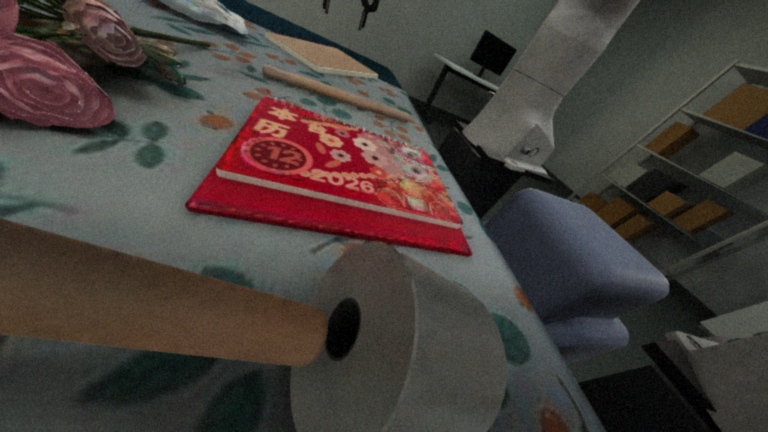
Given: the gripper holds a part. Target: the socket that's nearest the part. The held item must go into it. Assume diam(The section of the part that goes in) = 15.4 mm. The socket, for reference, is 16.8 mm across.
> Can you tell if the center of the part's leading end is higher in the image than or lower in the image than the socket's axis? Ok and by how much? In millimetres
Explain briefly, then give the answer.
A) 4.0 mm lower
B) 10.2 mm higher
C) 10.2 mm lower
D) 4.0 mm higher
Leading end at (320, 337), socket at (342, 327)
Gap along the axis ≈ 6.1 mm
Pushed straight in, it lands at (336, 340)
Its miss has a component of 14.4 px down in the image
Scale that way ≈ 3.6 px/mm
Offset = 14.4 / 3.6 = 4.0 mm
So: A

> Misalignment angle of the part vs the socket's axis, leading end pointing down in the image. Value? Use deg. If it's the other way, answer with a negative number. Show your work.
Leading end at (320, 337)
30 mm back along its center line: (207, 315)
If it were straight, that would be at (207, 313)
The difference has a component of 1.4 px down in the image
At about 5.31 px/mm, that's 1.4 / 5.31 = 0.3 mm
Its tail end leans asin(0.3 / 30) = 1° that way, so its leading end points up in the image
So: -1

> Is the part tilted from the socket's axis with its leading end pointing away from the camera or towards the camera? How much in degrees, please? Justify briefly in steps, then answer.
Leading end at (320, 337)
30 mm back along its center line: (207, 315)
If it were straight, that would be at (207, 313)
The difference has a component of 0.1 px towards the camera
At about 0.69 px/mm, that's 0.1 / 0.69 = 0.1 mm
Its tail end leans asin(0.1 / 30) = 0° that way
So: 0 degrees

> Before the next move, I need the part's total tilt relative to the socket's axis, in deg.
1 degree
